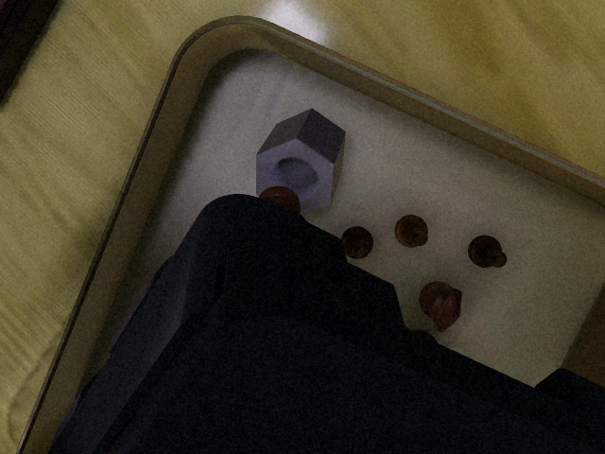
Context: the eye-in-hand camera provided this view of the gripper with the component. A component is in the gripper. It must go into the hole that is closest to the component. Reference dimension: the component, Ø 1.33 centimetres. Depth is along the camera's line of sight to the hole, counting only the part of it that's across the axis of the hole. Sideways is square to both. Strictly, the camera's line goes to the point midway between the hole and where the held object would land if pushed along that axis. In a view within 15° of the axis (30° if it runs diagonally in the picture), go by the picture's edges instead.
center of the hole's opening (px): [293, 180]
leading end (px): [278, 203]
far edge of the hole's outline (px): [284, 199]
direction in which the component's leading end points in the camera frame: [-0.05, -0.58, 0.81]
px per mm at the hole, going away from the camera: 2.8
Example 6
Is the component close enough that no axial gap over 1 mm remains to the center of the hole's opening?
no
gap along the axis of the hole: 11.6 mm
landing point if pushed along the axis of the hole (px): [286, 187]
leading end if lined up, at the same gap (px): [286, 196]
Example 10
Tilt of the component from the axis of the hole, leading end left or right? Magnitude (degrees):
left, 15.0°
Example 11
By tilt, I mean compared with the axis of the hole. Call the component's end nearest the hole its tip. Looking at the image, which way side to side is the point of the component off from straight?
Left
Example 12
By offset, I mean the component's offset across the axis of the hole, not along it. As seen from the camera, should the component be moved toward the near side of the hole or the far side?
near
